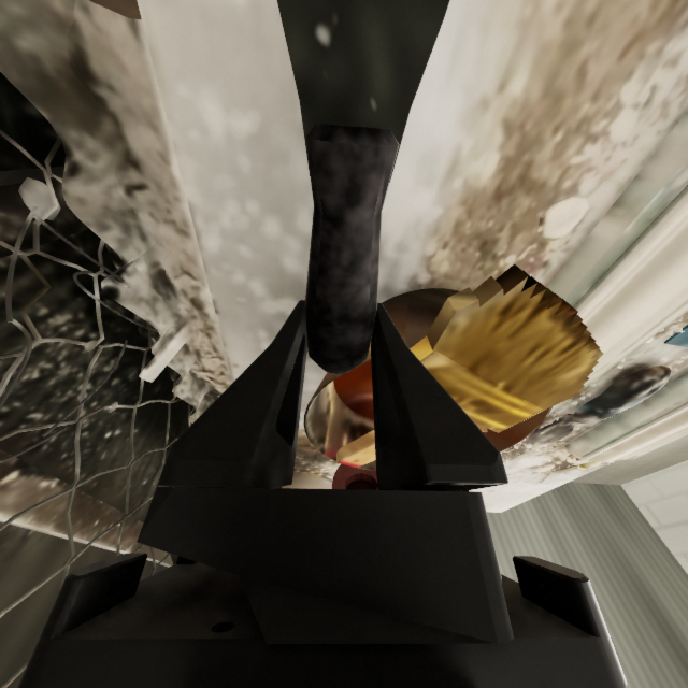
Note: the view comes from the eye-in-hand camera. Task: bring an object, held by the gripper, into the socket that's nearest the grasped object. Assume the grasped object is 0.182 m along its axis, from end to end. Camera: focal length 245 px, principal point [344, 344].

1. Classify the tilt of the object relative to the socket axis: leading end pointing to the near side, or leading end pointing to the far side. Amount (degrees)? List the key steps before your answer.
If it were straight, the object would be seen about 42° from end-on
It's seen about 38° from end-on
Its rear end leans 42 - 38 = 4° to the near side, so its leading end points to the far side
=> Far side, 4°

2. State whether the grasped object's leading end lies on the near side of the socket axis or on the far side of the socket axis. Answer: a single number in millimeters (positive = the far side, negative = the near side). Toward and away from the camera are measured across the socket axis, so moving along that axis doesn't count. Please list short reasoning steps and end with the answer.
Leading end at [337, 366], socket at [361, 485]
Gap along the axis ≈ 188.7 mm
Pushed straight in, it lands at [350, 483]
Its miss has a component of 2.6 px to the far side
Scale that way ≈ 1.02 px/mm
Offset = 2.6 / 1.02 = 2.5 mm
=> 2.5

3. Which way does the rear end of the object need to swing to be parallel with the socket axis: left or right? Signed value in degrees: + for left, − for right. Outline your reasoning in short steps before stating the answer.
Leading end at [337, 366]
50 mm back along its center line: [342, 292]
If it were straight, that would be at [328, 288]
The difference has a component of 14.4 px right
At about 2.37 px/mm, that's 14.4 / 2.37 = 6.1 mm
Its rear end leans asin(6.1 / 50) = 7° that way, so its leading end points left
=> 7
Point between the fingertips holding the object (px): [340, 309]
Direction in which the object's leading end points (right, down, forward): [-0.07, 0.69, 0.72]
